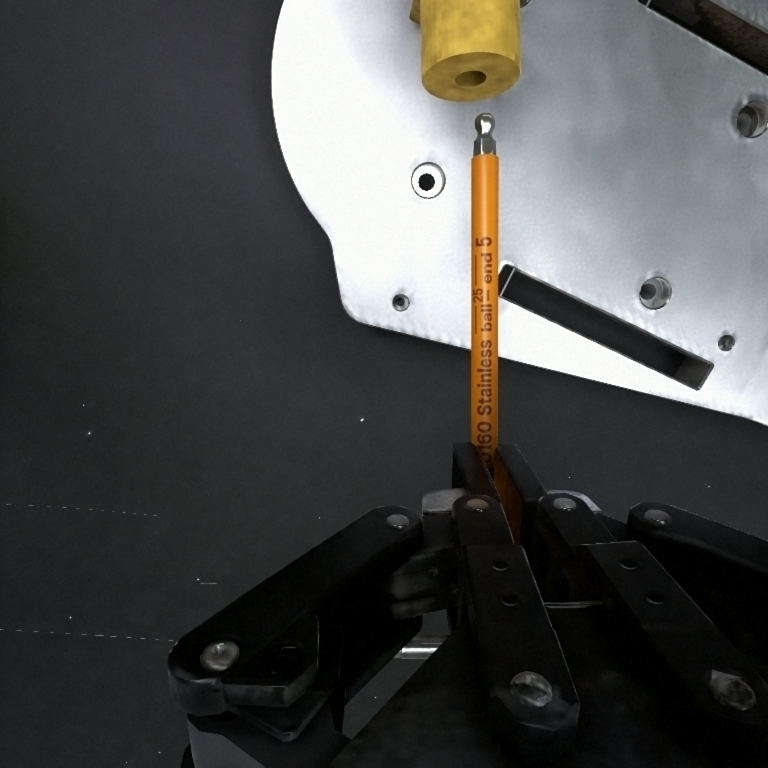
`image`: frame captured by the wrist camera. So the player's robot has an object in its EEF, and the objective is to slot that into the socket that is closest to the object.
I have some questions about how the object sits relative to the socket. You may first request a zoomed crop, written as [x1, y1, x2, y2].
[410, 50, 590, 230]
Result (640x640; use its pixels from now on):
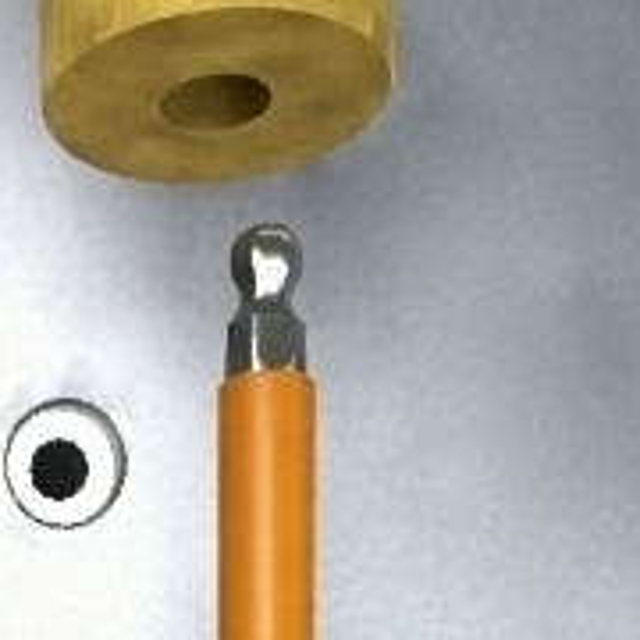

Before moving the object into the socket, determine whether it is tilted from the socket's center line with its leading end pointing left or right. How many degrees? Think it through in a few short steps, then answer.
Leading end at x=266, y=231
20 mm back along its center line: x=266, y=489
If it were straight, that would be at x=271, y=483
The difference has a component of 4.5 px left
At about 12.75 px/mm, that's 4.5 / 12.75 = 0.4 mm
Its tail end leans asin(0.4 / 20) = 1° that way, so its leading end points right
Final answer: right, 1 degree

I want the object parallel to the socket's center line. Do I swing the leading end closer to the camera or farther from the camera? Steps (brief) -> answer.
If it were straight, the object would be seen about 66° from end-on
It's seen about 70° from end-on
Its tail end leans 70 - 66 = 4° farther from the camera, so its leading end points closer to the camera
Final answer: farther

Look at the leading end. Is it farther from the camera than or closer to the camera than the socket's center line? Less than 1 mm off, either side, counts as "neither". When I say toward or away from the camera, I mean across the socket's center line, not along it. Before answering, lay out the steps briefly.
Leading end at x=266, y=231, socket at x=215, y=102
Gap along the axis ≈ 10.6 mm
Pushed straight in, it lands at x=264, y=97
Its miss has a component of 0.4 px closer to the camera
Scale that way ≈ 6.36 px/mm
Offset = 0.4 / 6.36 = 0.1 mm
Final answer: neither

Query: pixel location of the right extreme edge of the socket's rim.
x=272, y=97

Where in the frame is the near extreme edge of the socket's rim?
x=214, y=74

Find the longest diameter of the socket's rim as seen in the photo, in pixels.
112 px

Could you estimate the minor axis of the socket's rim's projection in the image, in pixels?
55 px

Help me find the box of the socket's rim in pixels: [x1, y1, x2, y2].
[160, 73, 271, 130]

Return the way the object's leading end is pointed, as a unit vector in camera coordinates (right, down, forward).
[-0.01, -1.00, -0.08]
